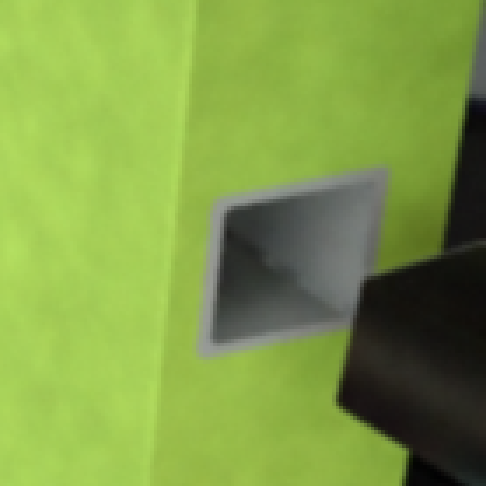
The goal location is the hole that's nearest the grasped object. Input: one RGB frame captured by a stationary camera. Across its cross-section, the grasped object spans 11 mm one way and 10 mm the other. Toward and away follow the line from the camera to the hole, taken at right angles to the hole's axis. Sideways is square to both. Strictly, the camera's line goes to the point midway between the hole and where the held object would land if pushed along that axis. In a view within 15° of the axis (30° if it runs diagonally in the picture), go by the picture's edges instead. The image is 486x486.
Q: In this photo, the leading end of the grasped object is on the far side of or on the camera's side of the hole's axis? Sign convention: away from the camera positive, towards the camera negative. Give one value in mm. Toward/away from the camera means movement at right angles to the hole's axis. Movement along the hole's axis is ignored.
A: -3.5
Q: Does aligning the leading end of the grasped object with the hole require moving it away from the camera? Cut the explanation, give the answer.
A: Yes
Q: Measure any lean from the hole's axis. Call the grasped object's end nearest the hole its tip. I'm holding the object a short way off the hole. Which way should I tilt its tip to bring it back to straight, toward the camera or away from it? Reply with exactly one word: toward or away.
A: away
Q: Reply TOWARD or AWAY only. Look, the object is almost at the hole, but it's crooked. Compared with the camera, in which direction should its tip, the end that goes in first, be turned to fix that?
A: AWAY
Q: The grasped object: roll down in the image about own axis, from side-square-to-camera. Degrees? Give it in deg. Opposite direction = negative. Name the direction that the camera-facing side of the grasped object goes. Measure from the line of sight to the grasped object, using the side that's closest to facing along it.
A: 33
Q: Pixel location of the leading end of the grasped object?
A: [406, 322]
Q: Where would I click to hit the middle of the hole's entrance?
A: [292, 263]
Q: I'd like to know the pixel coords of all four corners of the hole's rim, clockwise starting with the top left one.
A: [225, 208], [375, 179], [355, 315], [210, 345]
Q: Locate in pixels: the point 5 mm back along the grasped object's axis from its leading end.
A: [473, 358]
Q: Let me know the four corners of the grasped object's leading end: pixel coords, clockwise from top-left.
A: [358, 275], [484, 237], [451, 367], [328, 407]
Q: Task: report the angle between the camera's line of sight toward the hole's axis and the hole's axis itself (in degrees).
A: 46
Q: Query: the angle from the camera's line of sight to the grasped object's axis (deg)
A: 59
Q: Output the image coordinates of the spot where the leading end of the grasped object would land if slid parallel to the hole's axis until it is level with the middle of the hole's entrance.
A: [266, 237]
